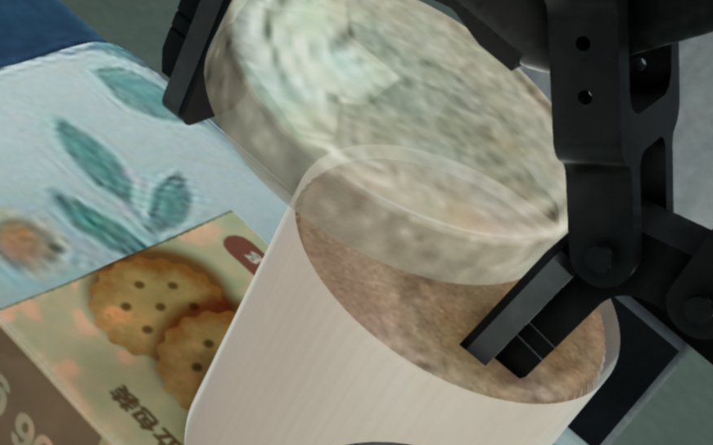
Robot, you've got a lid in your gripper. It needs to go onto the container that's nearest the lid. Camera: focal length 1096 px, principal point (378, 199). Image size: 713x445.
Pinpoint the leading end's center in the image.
(390, 135)
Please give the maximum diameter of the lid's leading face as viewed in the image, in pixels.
400
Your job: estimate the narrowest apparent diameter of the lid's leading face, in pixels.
202
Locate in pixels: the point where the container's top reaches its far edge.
(494, 193)
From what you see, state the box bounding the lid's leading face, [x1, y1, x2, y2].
[204, 10, 559, 284]
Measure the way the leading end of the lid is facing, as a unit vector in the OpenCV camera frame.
[-0.46, 0.70, 0.55]
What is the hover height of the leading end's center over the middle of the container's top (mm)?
21.4
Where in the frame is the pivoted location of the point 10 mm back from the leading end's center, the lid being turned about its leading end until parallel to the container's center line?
(411, 96)
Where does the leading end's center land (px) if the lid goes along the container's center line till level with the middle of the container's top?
(348, 211)
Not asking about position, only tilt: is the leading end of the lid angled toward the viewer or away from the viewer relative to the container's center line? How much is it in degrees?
1 degree away
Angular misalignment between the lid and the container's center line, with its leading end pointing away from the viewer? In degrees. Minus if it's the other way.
1
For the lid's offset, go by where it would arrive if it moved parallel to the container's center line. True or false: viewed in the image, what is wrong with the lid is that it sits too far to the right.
False
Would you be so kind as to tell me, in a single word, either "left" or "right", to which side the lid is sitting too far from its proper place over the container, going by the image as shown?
left
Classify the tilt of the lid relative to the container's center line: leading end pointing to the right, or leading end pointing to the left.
Left
